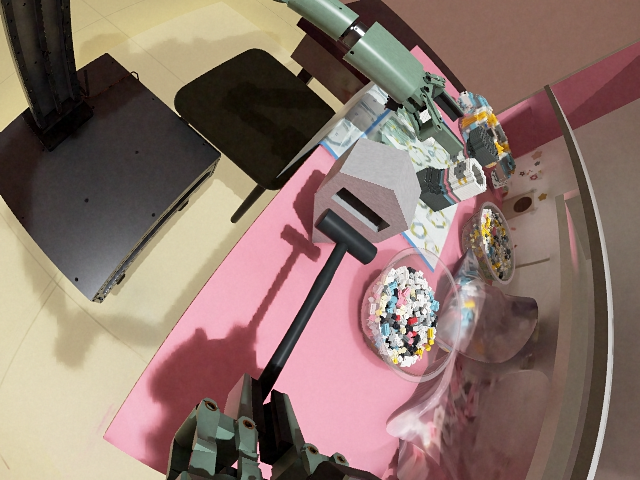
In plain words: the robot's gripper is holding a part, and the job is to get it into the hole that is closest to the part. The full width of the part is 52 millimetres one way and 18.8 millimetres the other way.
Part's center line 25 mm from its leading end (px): [338, 253]
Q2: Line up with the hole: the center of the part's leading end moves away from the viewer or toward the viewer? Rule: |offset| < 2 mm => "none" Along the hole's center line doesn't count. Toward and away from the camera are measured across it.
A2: Away
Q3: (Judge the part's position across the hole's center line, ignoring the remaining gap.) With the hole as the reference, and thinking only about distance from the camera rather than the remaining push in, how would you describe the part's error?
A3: Closer to the camera than the target
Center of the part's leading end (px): [351, 228]
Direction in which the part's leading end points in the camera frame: [0.46, -0.78, 0.42]
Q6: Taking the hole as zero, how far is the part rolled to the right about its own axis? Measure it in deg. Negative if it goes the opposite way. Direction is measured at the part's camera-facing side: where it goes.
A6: +1
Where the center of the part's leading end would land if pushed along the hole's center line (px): [365, 200]
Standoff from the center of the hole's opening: 32 mm
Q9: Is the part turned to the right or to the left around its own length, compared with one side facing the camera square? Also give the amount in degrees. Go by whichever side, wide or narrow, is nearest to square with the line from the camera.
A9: Right, 21°
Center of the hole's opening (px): [360, 211]
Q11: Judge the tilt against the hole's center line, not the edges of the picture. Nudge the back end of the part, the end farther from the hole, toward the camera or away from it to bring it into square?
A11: Toward the camera
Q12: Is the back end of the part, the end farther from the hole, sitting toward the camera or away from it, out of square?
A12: Away from it
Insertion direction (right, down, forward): [0.42, -0.77, 0.48]
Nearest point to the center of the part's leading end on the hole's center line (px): [348, 238]
